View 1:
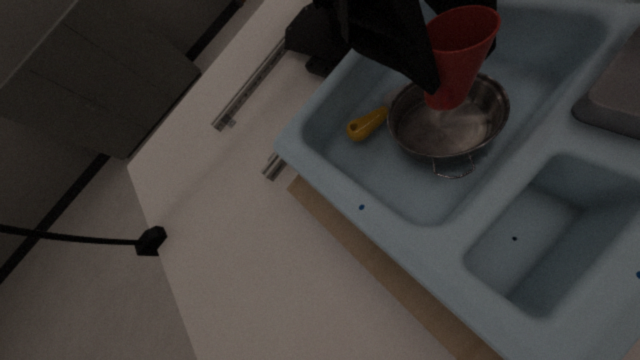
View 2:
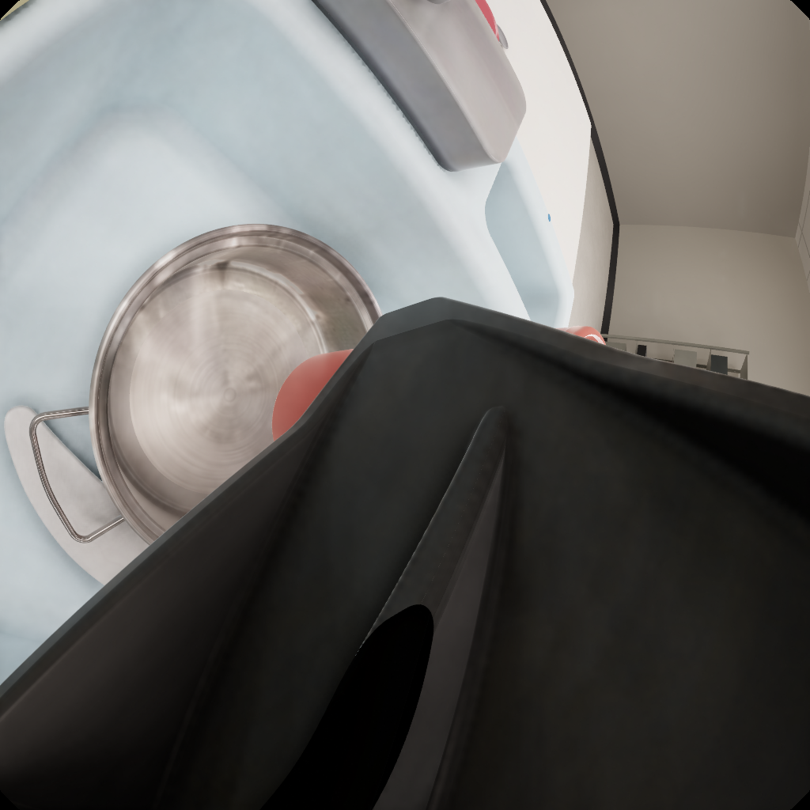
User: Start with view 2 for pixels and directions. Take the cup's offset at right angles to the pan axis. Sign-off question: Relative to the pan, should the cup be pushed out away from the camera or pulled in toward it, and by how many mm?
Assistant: In toward the camera, 1 mm

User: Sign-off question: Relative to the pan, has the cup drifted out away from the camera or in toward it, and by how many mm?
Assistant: Out away from the camera, 1 mm

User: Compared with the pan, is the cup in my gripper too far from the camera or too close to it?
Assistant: It's too far from the camera.

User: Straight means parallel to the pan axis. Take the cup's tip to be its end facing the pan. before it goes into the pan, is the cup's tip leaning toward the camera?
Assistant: no

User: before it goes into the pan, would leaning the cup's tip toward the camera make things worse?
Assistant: no

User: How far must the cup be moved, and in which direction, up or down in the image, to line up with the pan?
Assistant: 1 mm down

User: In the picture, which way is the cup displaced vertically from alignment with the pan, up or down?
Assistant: Up
